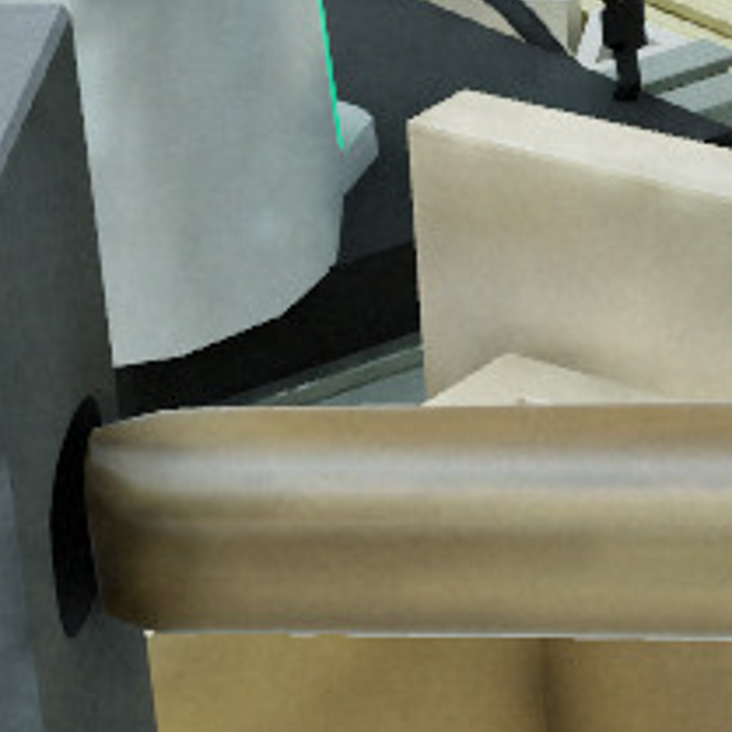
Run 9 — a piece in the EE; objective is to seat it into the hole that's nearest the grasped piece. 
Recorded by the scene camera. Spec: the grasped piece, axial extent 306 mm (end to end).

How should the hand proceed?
Move the piece 5.4 mm nearer to the camera. Then push it straight in.
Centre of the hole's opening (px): (80, 514)
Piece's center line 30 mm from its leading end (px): (555, 523)
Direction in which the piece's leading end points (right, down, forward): [-0.95, 0.04, 0.32]
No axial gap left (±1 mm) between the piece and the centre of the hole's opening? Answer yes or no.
Yes
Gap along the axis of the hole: 0.3 mm
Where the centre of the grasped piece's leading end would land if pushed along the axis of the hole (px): (97, 521)
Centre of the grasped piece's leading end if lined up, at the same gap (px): (84, 514)
